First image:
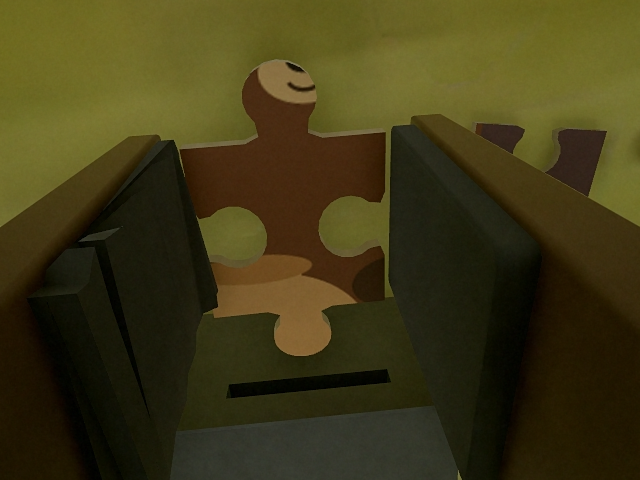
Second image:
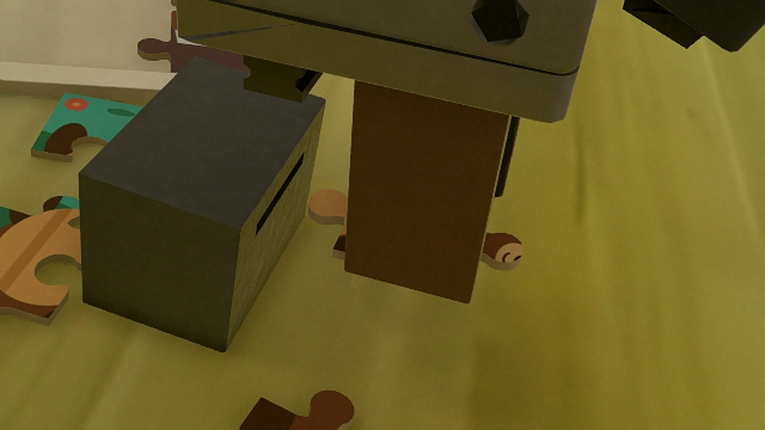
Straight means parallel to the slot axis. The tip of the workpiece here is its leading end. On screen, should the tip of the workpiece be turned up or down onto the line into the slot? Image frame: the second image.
up

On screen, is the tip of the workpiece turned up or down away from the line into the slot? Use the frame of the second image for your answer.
down

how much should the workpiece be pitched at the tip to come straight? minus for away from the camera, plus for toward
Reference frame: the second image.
+4°

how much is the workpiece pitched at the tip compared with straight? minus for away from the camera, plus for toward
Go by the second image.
-4°

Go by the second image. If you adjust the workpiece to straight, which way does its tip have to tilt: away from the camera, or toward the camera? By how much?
Toward the camera, 4 degrees
